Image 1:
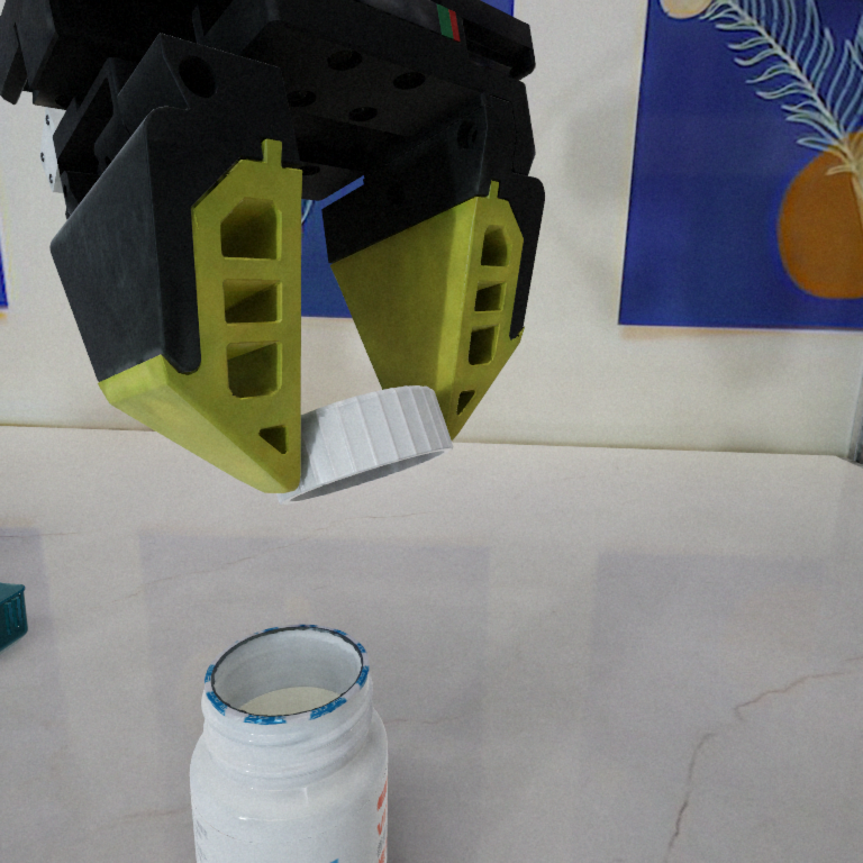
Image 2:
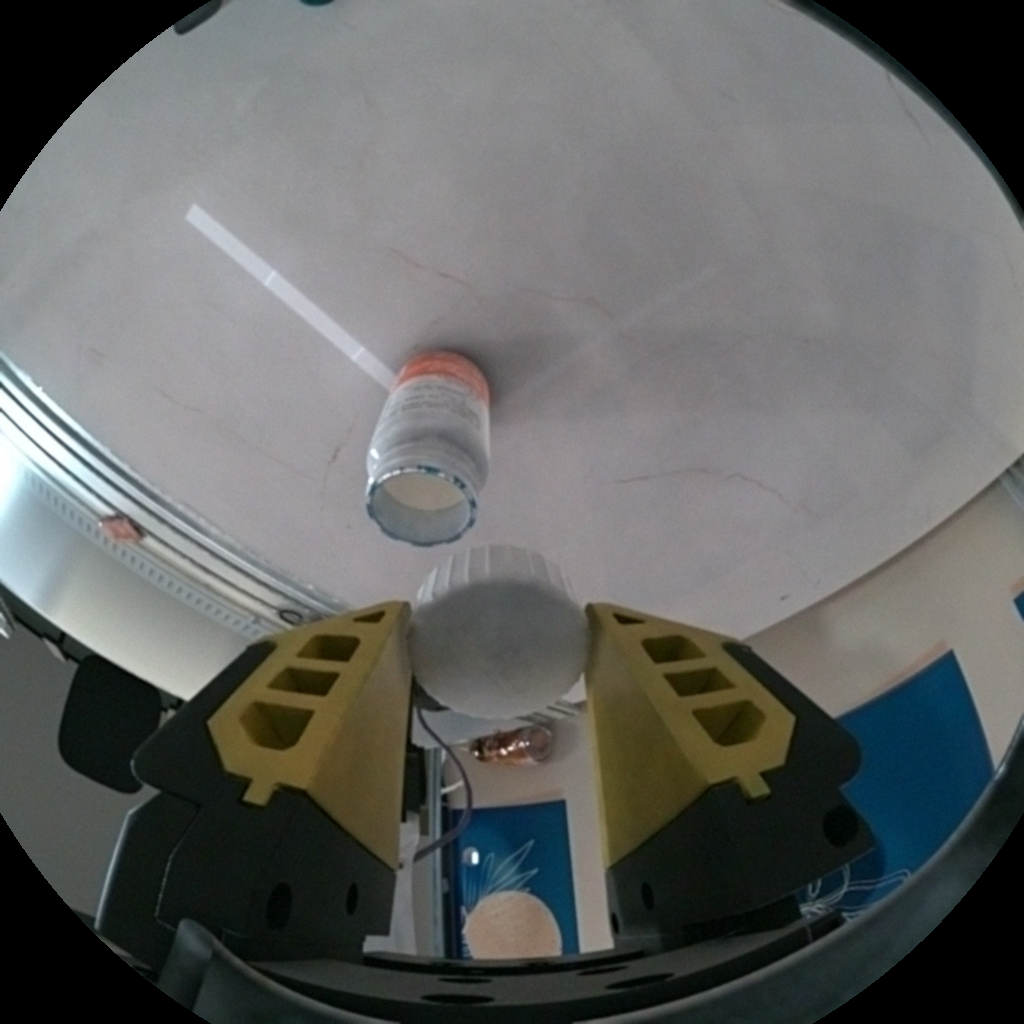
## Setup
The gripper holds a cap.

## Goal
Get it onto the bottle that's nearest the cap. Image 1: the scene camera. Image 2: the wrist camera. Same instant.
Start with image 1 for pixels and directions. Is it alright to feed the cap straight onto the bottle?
No. Swing the cap's rear end 16 degrees to the right and 23 degrees toward the viewer, pivoting on its leading end. Shift the cap 18.6 mm to the left and 13.6 mm toward the viewer. Then push it straight on.
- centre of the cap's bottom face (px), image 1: [368, 476]
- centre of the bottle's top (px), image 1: [289, 665]
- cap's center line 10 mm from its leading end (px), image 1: [355, 436]
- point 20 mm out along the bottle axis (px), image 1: [286, 582]
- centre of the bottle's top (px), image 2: [420, 511]
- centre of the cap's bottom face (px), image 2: [497, 620]
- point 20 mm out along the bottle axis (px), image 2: [413, 562]
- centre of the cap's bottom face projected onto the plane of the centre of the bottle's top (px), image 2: [494, 510]
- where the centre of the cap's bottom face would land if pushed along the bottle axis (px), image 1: [369, 626]
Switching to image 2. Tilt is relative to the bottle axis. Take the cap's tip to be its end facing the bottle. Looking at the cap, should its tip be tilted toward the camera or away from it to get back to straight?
toward
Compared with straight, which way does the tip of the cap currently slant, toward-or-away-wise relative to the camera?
Away from the camera
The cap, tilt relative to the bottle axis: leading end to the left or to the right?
right
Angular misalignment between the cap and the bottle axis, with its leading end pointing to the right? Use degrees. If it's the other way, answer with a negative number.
3
